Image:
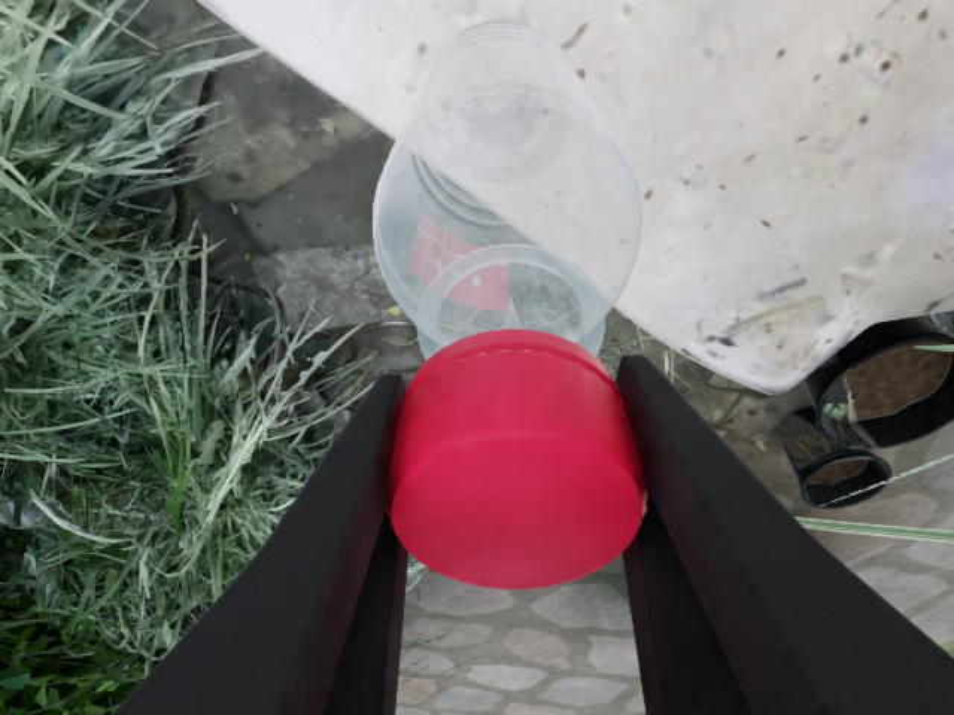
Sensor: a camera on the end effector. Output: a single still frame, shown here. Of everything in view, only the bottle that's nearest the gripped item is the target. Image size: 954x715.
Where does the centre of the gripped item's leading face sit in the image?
(510, 420)
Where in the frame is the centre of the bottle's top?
(512, 393)
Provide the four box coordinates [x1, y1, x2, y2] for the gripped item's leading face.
[402, 328, 620, 492]
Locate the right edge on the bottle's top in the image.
(596, 390)
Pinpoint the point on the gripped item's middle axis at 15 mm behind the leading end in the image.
(514, 503)
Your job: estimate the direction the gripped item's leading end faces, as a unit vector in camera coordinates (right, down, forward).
[0.02, -0.58, 0.81]
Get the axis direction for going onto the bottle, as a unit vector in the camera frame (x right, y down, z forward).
[0.02, -0.62, 0.79]
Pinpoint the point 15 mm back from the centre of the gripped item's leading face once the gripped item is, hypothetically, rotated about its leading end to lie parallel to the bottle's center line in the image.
(514, 506)
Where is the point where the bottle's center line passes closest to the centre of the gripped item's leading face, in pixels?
(514, 415)
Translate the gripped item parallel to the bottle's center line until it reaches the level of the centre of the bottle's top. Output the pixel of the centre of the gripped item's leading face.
(509, 397)
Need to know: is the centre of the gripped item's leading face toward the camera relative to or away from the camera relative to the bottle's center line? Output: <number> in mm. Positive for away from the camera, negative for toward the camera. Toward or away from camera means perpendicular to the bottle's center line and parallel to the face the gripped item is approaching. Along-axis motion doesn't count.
0.8
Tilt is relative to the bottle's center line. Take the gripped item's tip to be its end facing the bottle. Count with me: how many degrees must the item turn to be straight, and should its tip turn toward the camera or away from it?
2 degrees, toward the camera.
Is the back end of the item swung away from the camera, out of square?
No
